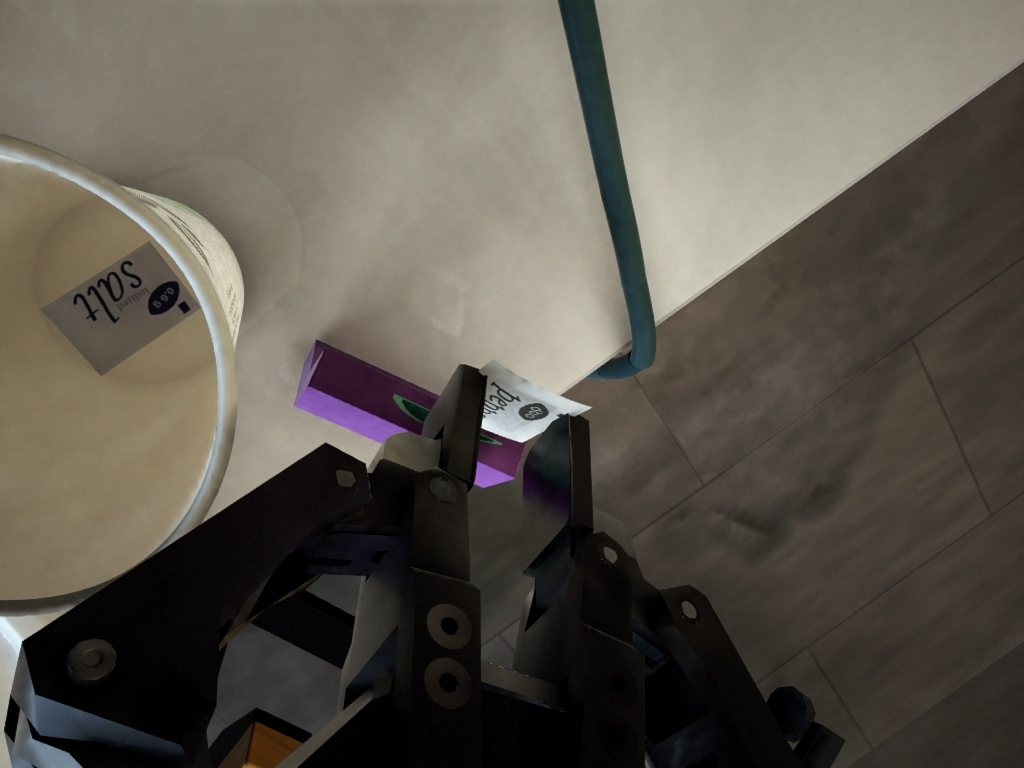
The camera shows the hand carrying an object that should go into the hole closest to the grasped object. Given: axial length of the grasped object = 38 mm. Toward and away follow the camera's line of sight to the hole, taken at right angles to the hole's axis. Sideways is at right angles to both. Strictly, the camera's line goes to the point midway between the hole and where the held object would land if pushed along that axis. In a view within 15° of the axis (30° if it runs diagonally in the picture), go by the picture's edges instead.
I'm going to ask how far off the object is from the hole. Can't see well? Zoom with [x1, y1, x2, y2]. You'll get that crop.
[350, 370, 590, 610]
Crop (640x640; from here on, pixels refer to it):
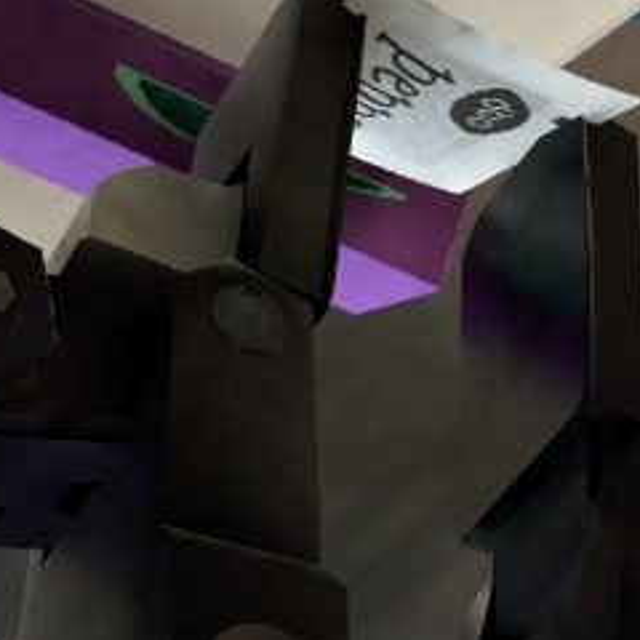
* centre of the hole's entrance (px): x=258, y=149
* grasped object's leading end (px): x=345, y=147
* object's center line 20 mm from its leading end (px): x=428, y=97
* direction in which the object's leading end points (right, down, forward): [-0.42, 0.29, 0.86]
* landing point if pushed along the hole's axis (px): x=336, y=152
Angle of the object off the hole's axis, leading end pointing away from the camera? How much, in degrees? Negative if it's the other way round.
-2.6
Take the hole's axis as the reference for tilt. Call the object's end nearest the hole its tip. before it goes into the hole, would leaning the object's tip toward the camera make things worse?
yes
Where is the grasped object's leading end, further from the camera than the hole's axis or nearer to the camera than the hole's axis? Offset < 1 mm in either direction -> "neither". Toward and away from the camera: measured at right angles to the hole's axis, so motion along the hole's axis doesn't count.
further
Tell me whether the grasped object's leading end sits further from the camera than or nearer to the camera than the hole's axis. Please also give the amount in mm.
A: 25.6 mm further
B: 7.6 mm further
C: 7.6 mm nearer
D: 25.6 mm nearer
B
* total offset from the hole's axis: 8.6 mm
